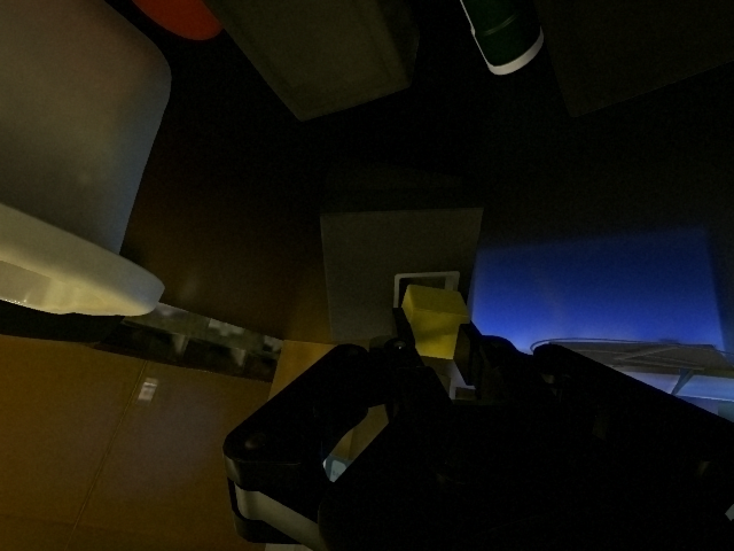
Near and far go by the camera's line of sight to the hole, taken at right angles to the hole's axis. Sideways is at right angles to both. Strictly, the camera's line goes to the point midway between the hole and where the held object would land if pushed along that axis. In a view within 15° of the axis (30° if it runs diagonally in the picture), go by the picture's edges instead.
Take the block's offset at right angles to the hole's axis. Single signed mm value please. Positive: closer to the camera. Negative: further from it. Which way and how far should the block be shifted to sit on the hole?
2.8

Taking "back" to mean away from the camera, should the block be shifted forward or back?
forward

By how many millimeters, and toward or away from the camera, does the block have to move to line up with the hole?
2.8 mm toward the camera.

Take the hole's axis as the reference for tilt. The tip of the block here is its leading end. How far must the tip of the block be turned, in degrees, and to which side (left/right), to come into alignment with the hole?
3 degrees, left

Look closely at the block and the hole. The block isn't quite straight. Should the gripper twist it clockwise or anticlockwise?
anticlockwise

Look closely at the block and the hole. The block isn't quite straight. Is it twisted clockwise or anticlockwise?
clockwise
